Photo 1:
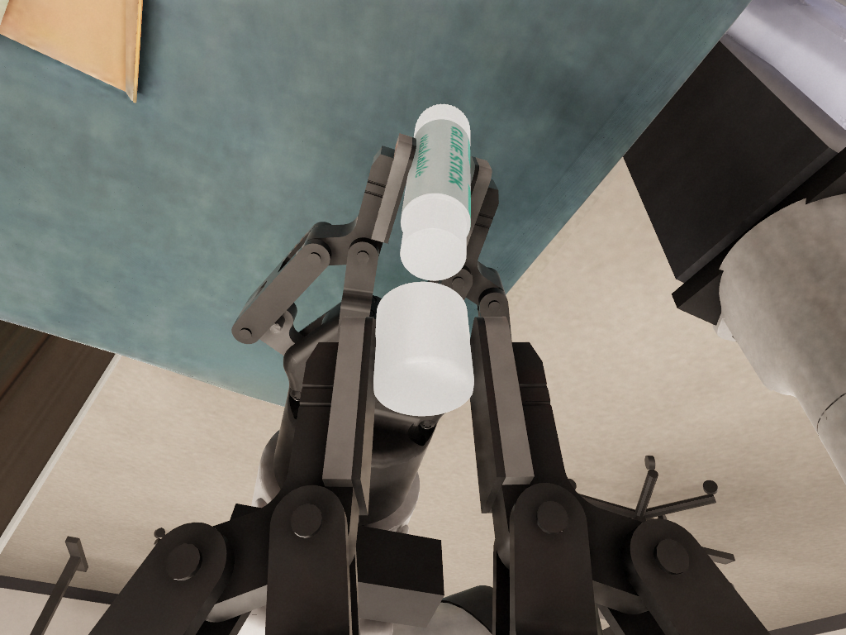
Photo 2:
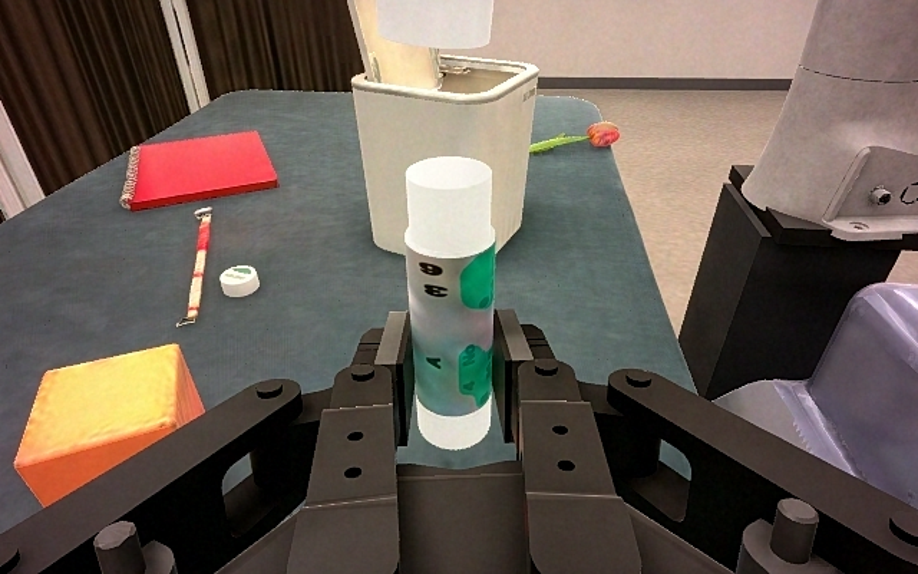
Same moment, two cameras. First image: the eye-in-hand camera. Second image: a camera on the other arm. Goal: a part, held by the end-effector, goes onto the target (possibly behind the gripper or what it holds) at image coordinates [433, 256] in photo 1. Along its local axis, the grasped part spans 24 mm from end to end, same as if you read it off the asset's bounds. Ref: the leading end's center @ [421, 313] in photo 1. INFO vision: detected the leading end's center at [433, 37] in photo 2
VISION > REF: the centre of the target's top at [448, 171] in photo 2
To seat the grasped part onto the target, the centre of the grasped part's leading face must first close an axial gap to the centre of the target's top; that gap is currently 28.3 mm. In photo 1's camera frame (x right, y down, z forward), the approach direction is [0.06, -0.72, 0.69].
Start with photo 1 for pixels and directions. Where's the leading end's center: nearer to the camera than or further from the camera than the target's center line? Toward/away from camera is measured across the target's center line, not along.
nearer
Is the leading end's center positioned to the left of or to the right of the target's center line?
left
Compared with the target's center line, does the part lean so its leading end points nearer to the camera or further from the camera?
nearer
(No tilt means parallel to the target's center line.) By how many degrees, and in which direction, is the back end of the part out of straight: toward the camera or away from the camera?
2°, away from the camera
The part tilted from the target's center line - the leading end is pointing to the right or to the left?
left
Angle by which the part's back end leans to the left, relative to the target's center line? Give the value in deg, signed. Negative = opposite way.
-5
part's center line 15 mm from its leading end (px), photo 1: [423, 359]
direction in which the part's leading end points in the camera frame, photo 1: [-0.02, -0.74, 0.67]
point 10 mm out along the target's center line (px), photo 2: [448, 128]
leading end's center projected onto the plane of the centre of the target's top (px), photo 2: [437, 166]
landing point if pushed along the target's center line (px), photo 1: [427, 246]
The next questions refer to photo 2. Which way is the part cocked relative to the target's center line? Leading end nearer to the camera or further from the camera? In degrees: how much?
0 deg
